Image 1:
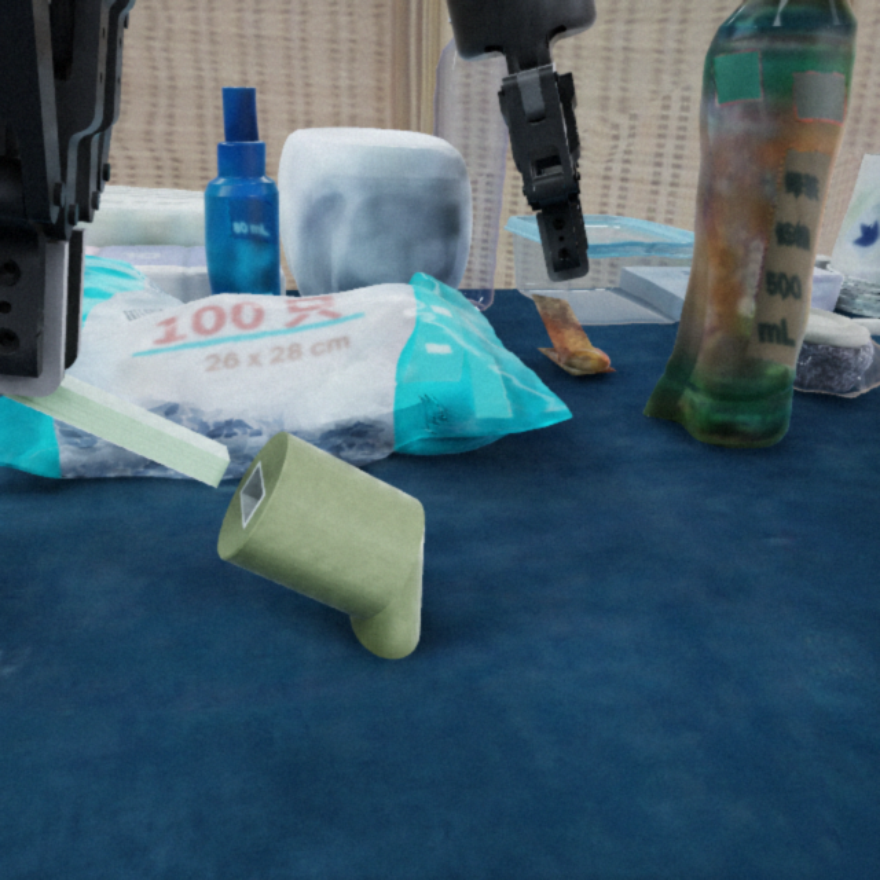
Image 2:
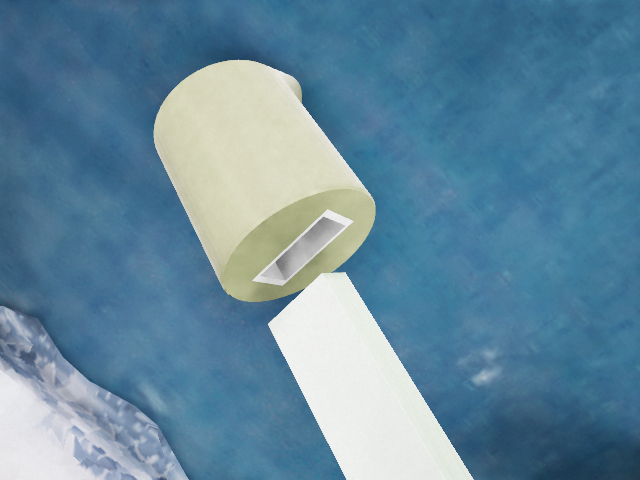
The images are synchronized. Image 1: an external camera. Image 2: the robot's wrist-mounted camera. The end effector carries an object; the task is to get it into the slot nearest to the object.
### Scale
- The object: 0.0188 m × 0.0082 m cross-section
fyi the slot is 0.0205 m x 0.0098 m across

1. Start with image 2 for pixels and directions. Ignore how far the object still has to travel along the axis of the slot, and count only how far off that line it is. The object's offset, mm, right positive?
-4.9 mm
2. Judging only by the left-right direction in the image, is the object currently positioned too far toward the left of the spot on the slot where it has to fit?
Yes
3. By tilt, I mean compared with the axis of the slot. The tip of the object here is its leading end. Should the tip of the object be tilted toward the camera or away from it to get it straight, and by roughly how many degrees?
Away from the camera, 3°
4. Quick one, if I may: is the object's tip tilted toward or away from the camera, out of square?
Toward
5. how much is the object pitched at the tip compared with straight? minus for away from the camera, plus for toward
+3°
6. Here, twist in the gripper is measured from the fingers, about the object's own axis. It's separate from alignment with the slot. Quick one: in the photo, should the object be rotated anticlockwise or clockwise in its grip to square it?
It should be rotated clockwise in its grip.
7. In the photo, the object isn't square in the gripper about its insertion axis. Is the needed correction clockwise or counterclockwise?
Clockwise
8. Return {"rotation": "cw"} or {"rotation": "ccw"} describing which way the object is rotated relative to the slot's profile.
{"rotation": "ccw"}
